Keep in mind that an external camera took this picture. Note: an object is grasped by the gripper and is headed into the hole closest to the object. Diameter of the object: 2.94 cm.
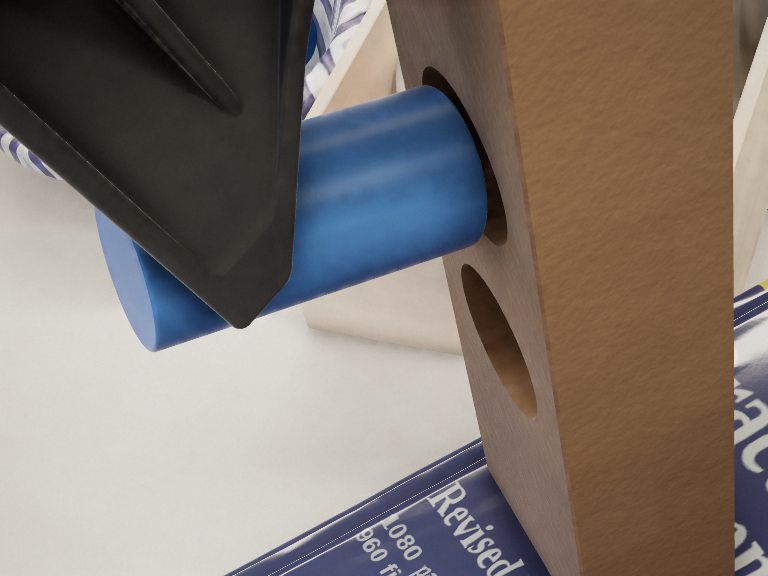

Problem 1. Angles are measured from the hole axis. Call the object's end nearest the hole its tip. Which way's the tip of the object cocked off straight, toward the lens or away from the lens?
Away
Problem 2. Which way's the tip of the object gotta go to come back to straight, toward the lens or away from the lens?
Toward
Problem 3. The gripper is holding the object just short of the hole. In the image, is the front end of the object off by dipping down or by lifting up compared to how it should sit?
down
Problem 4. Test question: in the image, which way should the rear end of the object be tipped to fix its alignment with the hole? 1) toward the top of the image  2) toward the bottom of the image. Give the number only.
2
